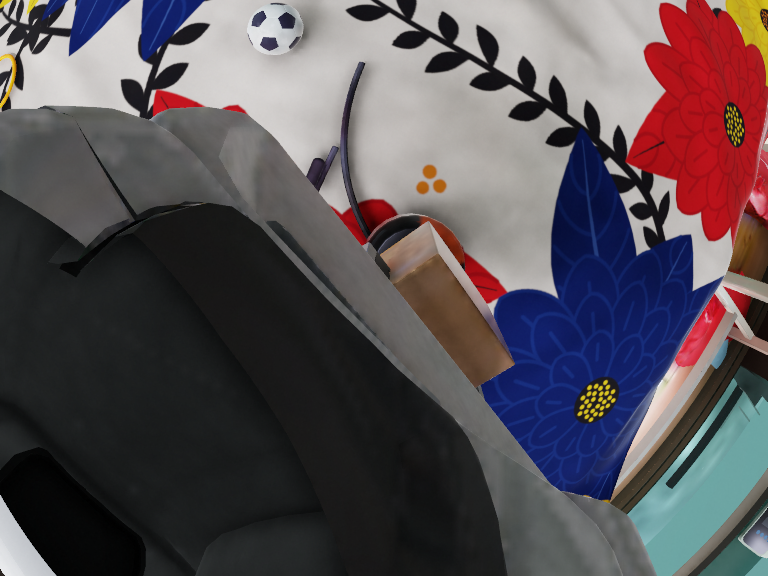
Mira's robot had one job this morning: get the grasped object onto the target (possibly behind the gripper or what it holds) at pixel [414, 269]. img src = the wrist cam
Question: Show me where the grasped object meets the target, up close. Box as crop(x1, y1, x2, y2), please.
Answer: crop(260, 170, 530, 440)
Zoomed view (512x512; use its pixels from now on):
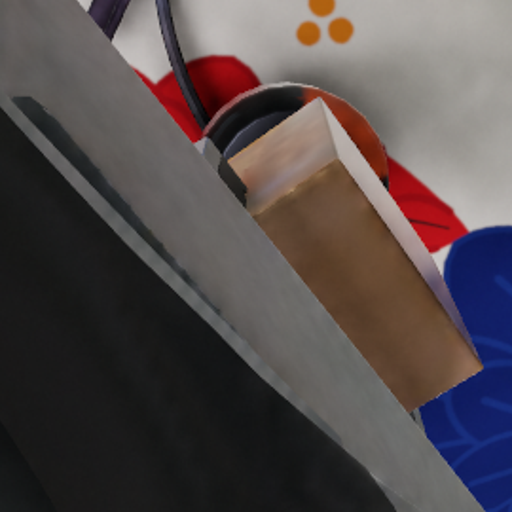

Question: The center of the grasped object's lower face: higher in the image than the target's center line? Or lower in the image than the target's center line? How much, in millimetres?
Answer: 11.1 mm lower

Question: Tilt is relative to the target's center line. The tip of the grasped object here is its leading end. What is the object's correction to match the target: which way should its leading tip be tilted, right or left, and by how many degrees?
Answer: Left, 5 degrees

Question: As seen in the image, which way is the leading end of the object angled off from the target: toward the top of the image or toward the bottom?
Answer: top
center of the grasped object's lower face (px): x=293, y=238
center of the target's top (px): x=292, y=189
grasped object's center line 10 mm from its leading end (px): x=294, y=253
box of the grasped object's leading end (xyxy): [147, 95, 434, 361]
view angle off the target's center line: 13 degrees
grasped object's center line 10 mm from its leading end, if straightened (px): x=298, y=248
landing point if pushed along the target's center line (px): x=286, y=225
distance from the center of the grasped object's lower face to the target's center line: 11.2 mm
